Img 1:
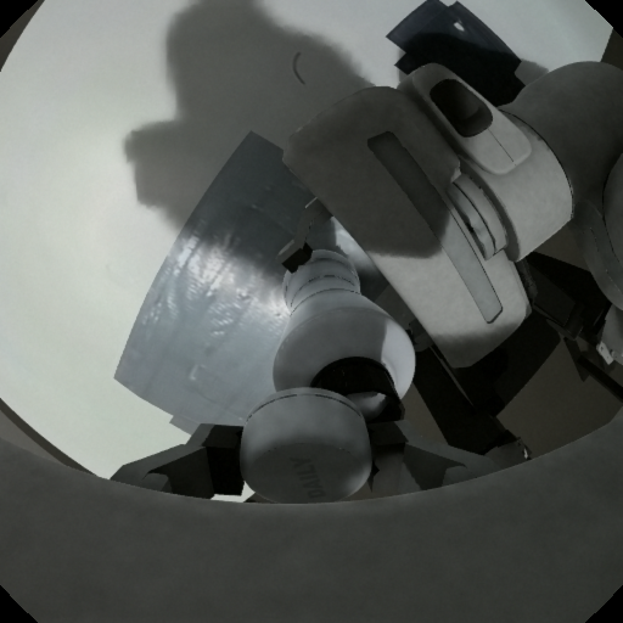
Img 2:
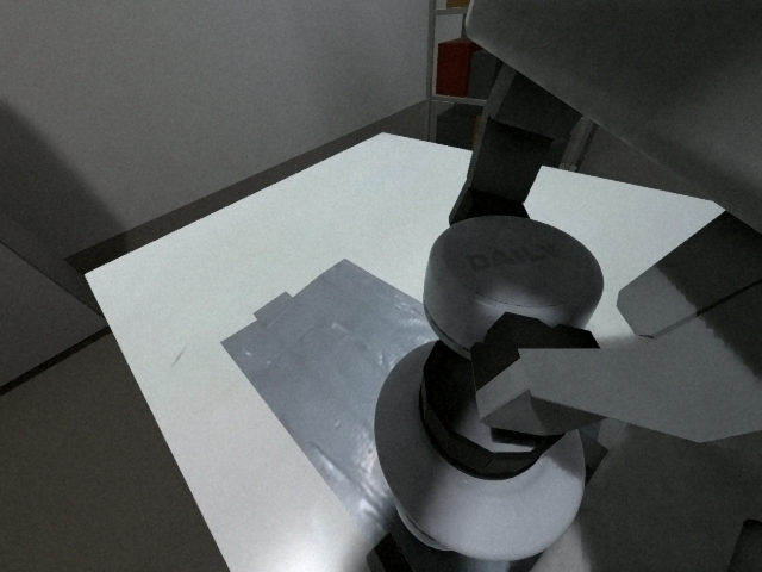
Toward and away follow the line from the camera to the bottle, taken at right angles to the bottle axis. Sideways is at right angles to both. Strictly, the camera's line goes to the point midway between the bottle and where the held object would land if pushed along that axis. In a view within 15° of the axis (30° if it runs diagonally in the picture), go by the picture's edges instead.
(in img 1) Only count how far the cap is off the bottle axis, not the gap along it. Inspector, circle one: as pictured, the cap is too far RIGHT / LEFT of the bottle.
Left
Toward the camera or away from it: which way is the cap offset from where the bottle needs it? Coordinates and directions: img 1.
Toward
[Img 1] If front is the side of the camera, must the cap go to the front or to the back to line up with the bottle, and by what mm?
To the back, 6 mm.
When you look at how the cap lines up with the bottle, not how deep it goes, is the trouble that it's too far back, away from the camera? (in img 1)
No
